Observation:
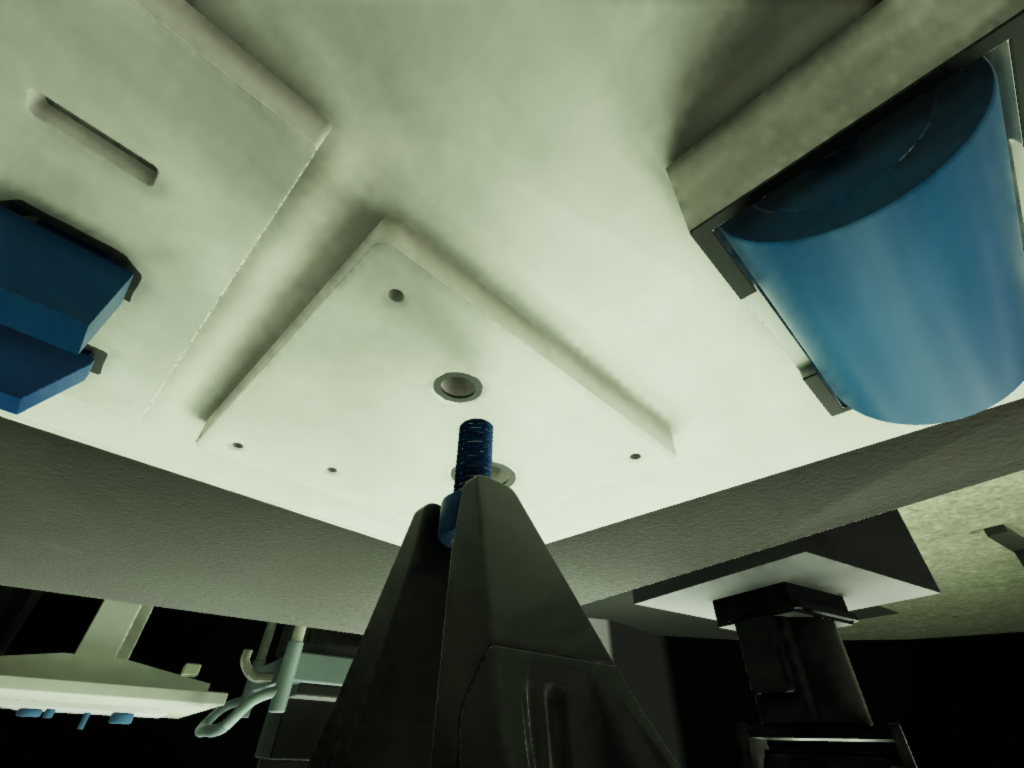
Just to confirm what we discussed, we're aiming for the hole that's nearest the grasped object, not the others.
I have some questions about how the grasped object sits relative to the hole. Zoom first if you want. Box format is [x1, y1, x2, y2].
[370, 340, 540, 510]
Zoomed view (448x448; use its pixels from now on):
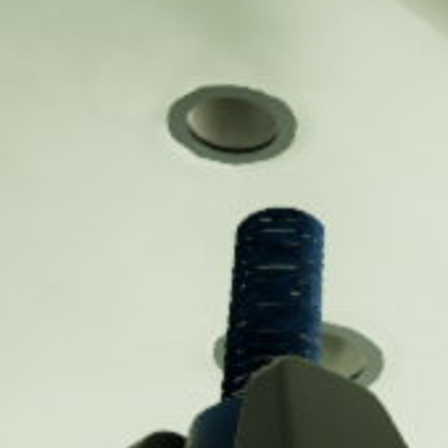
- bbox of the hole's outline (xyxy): [186, 97, 277, 154]
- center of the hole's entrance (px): [232, 126]
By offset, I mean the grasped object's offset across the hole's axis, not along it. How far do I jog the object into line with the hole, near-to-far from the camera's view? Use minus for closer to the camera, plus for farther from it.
+2.0 mm
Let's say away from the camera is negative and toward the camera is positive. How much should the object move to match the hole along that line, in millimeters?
-2.0 mm
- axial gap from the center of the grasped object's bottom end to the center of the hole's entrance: 13.0 mm
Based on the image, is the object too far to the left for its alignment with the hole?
No
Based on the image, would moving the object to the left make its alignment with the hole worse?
No
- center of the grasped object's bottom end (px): [280, 231]
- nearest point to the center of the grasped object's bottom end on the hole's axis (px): [217, 236]
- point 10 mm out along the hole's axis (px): [221, 209]
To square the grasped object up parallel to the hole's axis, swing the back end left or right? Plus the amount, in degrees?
left, 1 deg
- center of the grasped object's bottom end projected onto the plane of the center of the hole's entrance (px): [290, 120]
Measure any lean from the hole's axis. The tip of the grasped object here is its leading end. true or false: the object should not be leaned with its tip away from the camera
true
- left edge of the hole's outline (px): [186, 121]
